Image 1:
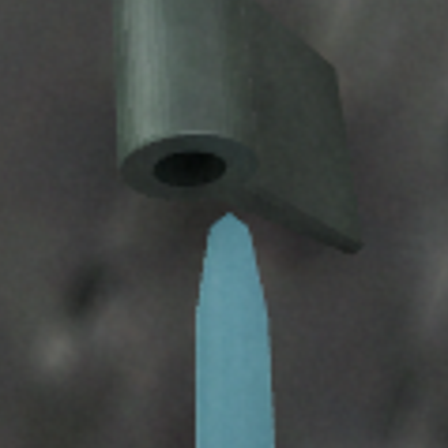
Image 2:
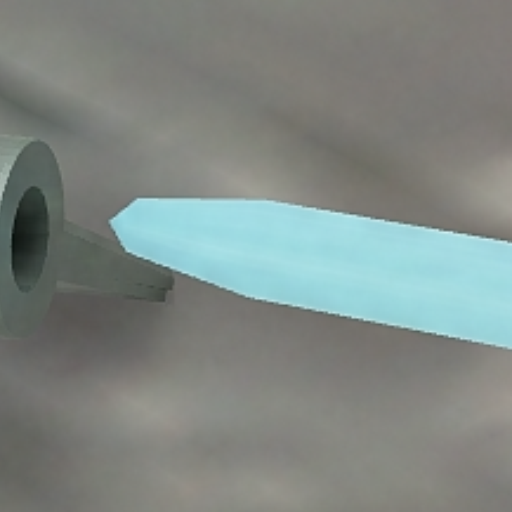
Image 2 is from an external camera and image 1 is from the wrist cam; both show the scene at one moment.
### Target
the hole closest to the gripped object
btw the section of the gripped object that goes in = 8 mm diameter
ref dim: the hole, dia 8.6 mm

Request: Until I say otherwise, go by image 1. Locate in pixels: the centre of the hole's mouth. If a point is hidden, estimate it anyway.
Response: (189, 169)
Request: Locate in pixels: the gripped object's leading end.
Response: (228, 212)
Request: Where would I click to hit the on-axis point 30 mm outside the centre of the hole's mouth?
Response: (208, 419)
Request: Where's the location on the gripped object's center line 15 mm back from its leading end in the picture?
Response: (231, 336)
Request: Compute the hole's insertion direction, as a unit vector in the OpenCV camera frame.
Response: [-0.10, -0.90, 0.43]
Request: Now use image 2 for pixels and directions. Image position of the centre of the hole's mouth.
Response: (29, 239)
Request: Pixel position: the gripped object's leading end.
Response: (109, 221)
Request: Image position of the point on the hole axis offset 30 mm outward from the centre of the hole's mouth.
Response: (380, 271)
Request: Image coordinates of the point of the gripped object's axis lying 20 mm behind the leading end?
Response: (339, 264)
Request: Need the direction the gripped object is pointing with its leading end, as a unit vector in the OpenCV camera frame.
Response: [-0.95, -0.17, 0.24]
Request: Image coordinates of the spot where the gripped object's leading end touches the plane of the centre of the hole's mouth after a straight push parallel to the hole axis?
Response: (48, 216)
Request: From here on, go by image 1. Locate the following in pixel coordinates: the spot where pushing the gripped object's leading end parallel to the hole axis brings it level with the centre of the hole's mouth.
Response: (224, 173)
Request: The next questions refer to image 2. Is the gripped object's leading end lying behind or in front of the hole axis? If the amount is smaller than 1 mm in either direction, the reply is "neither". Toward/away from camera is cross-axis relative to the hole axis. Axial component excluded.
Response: behind
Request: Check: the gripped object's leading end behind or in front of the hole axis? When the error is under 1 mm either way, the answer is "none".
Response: behind
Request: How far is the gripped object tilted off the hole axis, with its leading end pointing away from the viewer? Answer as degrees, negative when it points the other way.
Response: -1
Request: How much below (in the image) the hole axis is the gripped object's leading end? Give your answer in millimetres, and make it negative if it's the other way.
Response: -2.0
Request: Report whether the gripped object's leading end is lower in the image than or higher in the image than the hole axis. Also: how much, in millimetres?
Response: higher, 2.0 mm
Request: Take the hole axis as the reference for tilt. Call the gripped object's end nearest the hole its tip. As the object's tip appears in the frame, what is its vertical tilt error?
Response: Tip tilted up
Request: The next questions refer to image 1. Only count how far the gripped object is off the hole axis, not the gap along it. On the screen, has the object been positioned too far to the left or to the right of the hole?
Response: It has been positioned too far to the right.
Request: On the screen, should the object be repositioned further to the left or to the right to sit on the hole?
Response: It should be repositioned further to the left.
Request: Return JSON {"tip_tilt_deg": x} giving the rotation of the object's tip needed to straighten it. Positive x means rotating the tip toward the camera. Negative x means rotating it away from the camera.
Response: {"tip_tilt_deg": -4}
